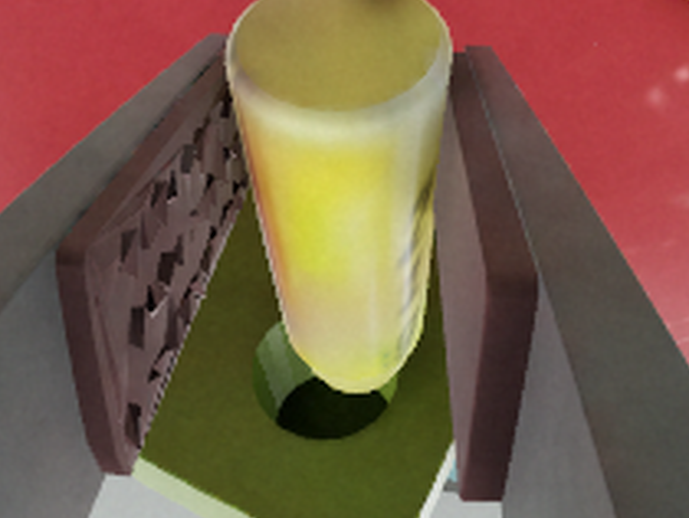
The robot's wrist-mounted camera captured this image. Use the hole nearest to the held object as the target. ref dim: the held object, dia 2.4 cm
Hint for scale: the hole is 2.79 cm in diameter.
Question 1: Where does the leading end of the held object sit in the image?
[356, 351]
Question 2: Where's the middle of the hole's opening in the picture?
[324, 371]
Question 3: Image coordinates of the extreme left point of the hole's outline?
[251, 378]
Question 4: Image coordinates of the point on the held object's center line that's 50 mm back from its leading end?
[346, 208]
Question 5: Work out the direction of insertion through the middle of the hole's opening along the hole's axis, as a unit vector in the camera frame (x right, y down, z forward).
[-0.03, 0.66, 0.75]
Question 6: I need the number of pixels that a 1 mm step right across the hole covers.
5.2
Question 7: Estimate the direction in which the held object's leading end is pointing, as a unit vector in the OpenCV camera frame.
[-0.03, 0.65, 0.76]
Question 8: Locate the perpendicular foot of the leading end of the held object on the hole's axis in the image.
[323, 370]
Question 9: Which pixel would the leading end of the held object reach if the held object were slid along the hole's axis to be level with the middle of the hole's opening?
[356, 352]
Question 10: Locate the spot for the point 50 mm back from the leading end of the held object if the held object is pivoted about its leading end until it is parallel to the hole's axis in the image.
[345, 206]
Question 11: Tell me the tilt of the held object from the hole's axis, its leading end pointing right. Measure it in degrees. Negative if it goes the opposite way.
0
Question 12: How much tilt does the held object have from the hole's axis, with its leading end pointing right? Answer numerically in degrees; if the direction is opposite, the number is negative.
0
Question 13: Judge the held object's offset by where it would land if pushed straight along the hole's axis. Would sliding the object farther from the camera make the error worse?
Yes
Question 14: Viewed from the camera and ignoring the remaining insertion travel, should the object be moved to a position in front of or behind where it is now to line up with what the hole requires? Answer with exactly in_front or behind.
in_front
